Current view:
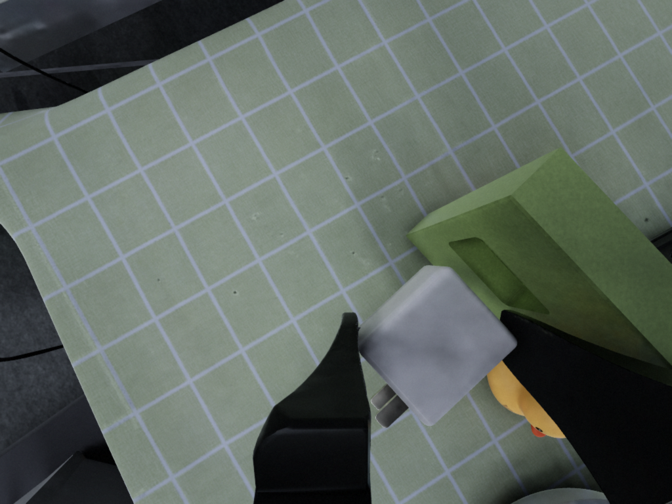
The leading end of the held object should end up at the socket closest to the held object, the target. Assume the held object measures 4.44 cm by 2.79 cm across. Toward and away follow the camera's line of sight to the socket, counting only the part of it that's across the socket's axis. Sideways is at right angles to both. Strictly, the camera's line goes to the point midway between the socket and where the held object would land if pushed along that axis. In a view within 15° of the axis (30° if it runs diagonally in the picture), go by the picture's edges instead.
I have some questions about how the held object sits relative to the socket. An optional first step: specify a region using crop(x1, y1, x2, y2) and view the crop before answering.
crop(330, 170, 630, 470)
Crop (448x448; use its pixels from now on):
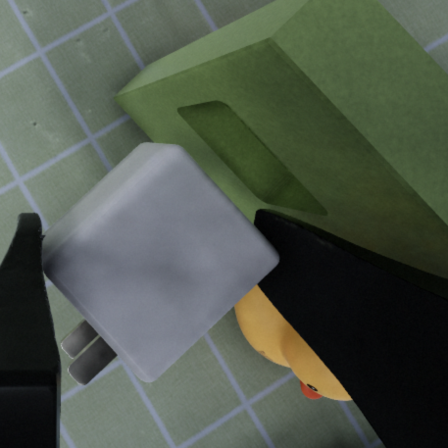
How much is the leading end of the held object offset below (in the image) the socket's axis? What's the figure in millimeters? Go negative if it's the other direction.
0.0
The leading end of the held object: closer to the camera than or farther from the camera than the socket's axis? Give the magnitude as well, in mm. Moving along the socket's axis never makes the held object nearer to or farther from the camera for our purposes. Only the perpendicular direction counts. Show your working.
Leading end at [208, 191], socket at [244, 156]
Gap along the axis ≈ 17.4 mm
Pushed straight in, it lands at [247, 152]
Its miss has a component of 5.4 px closer to the camera
Scale that way ≈ 1.32 px/mm
Offset = 5.4 / 1.32 = 4.1 mm
Answer: closer, 4.1 mm
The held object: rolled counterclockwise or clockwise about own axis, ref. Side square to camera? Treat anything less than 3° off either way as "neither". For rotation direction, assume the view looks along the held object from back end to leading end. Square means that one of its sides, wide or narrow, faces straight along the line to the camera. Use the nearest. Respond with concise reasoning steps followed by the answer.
Across its leading end, its midline runs from [161, 140] to [255, 243]
Square to the camera, that would run from [154, 144] to [272, 246]
So it's rolled about 25° clockwise
Answer: clockwise
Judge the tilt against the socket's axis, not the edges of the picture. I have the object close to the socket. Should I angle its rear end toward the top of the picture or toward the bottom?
Bottom
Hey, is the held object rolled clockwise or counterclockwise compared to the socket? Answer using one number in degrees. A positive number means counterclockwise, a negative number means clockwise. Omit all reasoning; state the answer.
0
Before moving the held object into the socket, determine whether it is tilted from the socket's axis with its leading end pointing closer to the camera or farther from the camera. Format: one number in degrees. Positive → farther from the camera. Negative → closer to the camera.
-2
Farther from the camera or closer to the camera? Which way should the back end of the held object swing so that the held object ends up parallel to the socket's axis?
closer
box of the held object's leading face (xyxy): [146, 139, 287, 256]
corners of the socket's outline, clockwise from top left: [173, 108], [222, 99], [333, 218], [261, 202]
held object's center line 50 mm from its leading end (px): [89, 302]
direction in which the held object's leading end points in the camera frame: [0.74, -0.67, 0.03]
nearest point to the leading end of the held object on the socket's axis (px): [206, 194]
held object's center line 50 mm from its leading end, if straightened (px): [92, 306]
